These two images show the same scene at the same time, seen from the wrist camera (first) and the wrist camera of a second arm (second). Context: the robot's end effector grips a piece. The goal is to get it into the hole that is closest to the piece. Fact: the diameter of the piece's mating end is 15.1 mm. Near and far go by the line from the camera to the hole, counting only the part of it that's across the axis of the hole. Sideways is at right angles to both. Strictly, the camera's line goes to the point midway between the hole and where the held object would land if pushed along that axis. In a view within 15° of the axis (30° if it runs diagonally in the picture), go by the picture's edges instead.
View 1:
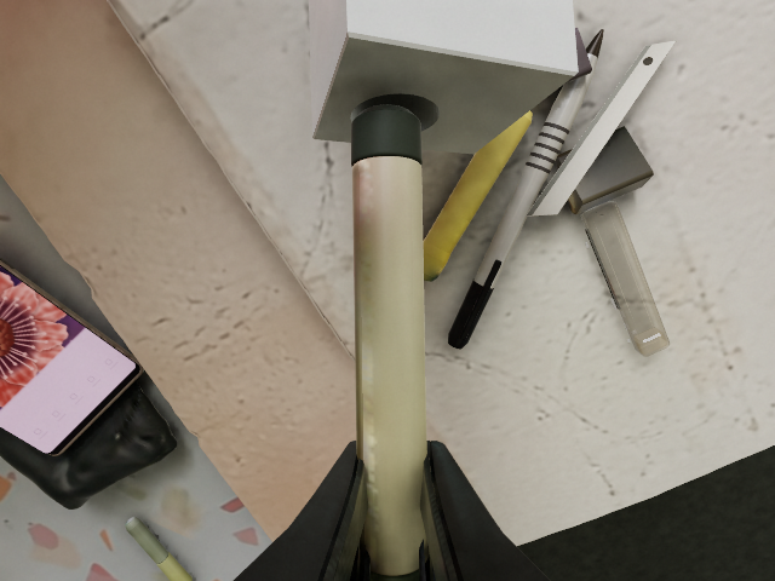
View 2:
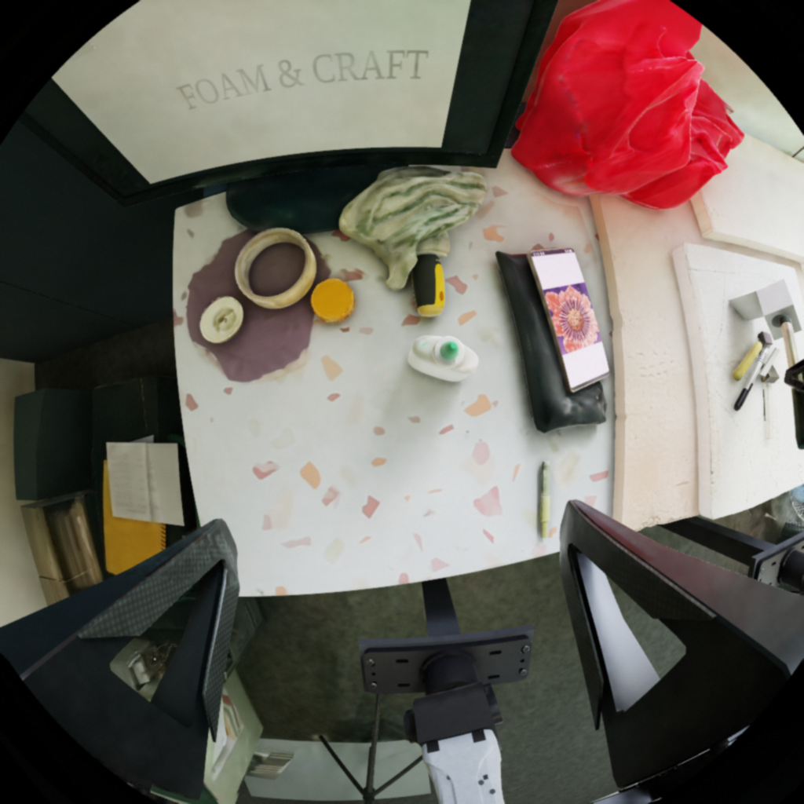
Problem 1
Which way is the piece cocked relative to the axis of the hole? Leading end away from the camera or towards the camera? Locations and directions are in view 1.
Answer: Towards

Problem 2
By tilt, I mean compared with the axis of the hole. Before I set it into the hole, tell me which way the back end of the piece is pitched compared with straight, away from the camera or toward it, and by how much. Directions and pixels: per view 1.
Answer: Away from the camera by 3°
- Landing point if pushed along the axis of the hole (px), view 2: [783, 316]
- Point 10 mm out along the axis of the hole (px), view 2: [781, 327]
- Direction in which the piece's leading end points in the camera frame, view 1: [-0.02, -1.00, 0.02]
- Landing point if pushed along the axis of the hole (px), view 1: [385, 97]
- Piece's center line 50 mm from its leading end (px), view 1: [389, 350]
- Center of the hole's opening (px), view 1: [395, 117]

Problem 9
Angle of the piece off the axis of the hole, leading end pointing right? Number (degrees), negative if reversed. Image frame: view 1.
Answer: 1

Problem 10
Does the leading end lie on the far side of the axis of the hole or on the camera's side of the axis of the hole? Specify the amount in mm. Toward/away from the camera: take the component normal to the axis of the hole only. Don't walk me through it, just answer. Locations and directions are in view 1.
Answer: Camera's side, 9 mm
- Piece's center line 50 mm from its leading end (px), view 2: [792, 354]
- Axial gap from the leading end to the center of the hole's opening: 4 mm
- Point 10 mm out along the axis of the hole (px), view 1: [396, 158]
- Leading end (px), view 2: [784, 318]
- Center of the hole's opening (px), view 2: [779, 321]

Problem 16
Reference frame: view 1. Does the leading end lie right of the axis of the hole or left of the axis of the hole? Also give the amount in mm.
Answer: Left, 2 mm
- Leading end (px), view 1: [385, 115]

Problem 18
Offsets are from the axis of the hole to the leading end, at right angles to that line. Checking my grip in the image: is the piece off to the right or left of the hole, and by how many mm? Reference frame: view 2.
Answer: Right, 8 mm

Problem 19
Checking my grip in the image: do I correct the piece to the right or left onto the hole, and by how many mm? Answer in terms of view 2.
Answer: Left, 8 mm

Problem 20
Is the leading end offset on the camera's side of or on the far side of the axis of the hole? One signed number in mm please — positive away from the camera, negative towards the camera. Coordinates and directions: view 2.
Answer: -5

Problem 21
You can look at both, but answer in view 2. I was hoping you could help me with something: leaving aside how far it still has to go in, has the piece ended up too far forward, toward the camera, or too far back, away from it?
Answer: forward
